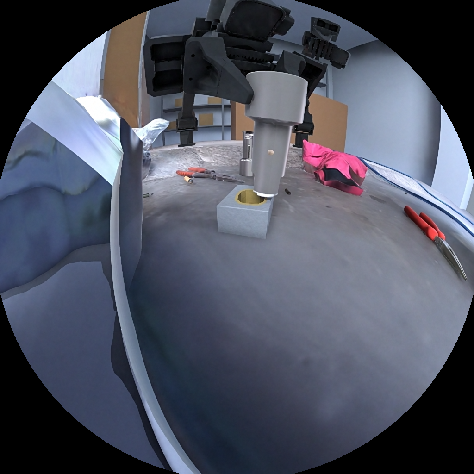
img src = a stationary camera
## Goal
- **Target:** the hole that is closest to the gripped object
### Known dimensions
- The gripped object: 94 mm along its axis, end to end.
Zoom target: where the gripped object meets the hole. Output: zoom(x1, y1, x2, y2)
zoom(160, 20, 360, 220)
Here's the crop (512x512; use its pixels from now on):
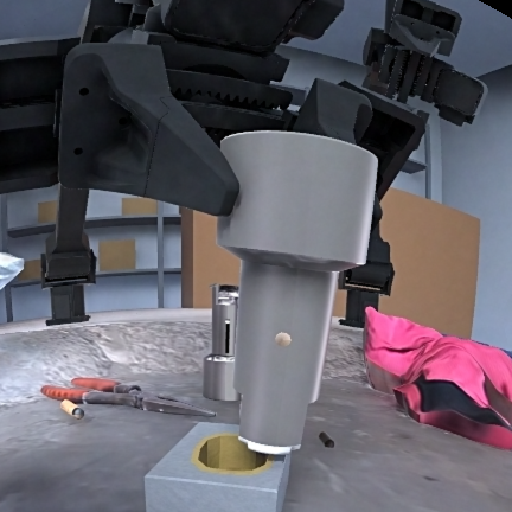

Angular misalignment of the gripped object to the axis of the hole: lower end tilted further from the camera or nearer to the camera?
Further

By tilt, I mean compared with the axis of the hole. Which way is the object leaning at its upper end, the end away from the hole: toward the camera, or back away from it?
Toward the camera

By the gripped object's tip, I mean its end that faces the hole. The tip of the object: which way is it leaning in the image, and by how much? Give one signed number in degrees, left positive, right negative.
3°

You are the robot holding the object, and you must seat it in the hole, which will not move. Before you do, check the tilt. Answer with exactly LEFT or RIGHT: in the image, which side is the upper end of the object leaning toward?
RIGHT

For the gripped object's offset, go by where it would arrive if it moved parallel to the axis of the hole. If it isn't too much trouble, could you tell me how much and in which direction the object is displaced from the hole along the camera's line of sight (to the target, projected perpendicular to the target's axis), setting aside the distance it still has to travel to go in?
6.1 mm away from the camera

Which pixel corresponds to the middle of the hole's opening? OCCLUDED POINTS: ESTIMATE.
[234, 451]

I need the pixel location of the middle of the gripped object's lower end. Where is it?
[270, 433]

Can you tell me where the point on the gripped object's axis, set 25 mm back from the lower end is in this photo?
[278, 364]

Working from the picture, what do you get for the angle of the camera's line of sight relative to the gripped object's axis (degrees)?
64

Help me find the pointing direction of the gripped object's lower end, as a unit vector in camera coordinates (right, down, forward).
[-0.03, 0.72, 0.69]

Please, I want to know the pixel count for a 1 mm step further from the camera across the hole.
1.0

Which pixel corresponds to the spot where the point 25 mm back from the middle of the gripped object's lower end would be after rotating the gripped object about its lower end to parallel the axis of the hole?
[274, 361]

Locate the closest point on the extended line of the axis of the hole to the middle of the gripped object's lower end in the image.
[235, 436]

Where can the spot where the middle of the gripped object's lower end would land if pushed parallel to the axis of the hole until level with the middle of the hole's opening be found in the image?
[268, 447]

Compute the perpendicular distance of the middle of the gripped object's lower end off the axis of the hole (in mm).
13.2
